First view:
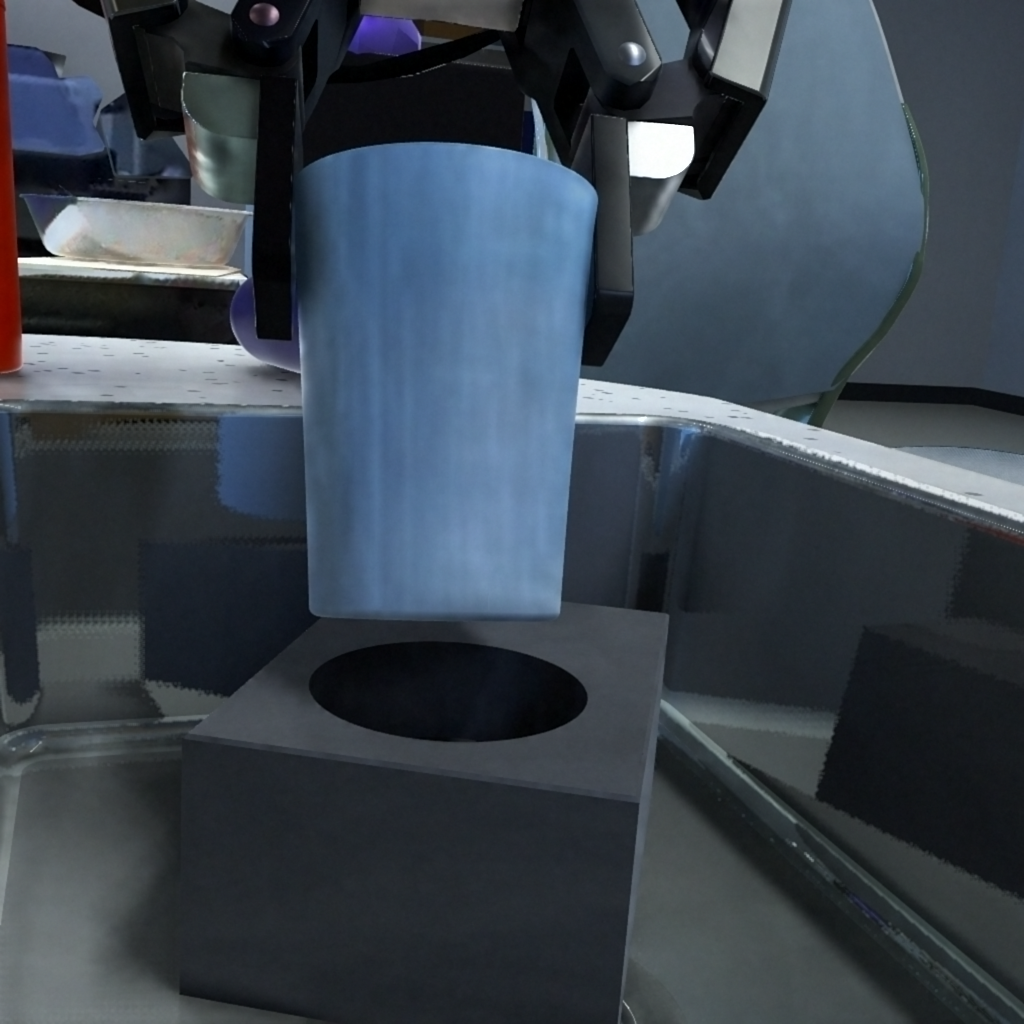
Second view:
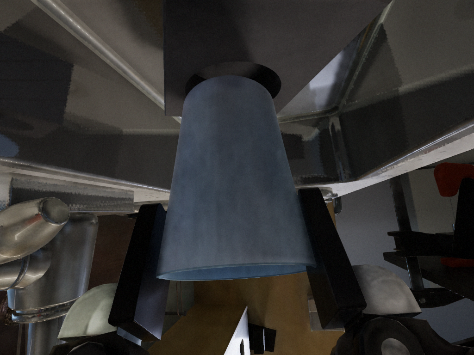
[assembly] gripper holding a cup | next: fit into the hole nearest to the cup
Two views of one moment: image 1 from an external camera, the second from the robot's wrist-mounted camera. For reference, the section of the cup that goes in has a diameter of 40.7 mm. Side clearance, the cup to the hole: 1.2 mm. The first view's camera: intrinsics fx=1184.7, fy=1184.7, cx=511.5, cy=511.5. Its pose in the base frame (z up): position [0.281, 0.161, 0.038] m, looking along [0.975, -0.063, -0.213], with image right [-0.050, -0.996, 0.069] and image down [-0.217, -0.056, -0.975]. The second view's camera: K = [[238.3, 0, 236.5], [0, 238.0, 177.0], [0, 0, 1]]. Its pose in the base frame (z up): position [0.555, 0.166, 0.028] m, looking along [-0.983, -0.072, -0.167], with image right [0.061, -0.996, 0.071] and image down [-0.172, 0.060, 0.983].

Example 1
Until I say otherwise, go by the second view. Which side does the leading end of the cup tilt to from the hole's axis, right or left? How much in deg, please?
1 degree right

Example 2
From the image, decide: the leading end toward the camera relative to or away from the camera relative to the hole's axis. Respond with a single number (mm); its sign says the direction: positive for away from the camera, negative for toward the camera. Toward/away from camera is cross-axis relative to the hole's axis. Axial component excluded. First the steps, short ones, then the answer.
The second view: leading end at (228, 110), hole at (233, 91)
The first view: leading end at (435, 618), hole at (449, 686)
Let g be the gap along the axis, d the offset away from the second view's camera, and s the offset to the right in the second view
s ≈ -2.6 mm
In the second view it looks 7.3 mm out along the axis: 0.87 g + 0.49 d + 0.01 s = 7.3
In the first view it looks 10.3 mm out along the axis: 0.93 g - 0.35 d + 0.03 s = 10.3
Solving: g = 10.1 mm, d = -2.9 mm
So: -2.9

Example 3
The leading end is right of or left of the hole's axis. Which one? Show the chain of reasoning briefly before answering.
Leading end at (228, 110), hole at (233, 91)
Gap along the axis ≈ 10.1 mm
Pushed straight in, it lands at (227, 88)
Its miss has a component of 5.7 px left
Scale that way ≈ 2.23 px/mm
Offset = 5.7 / 2.23 = 2.6 mm
So: left

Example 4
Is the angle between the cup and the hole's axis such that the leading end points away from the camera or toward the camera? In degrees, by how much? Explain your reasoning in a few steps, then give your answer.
If it were straight, the cup would be seen about 64° from end-on
It's seen about 48° from end-on
Its tail end leans 64 - 48 = 16° toward the camera, so its leading end points away from the camera
So: 16 degrees away
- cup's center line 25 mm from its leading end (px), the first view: (439, 458)
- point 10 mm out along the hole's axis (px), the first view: (452, 624)
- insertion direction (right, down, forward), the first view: [-0.07, 0.97, 0.21]
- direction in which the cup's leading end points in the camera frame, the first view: [-0.02, 1.00, -0.07]
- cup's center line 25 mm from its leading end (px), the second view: (231, 159)
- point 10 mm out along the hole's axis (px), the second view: (234, 112)
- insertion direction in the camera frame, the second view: [-0.07, -0.98, 0.17]
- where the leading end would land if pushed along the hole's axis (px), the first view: (431, 679)
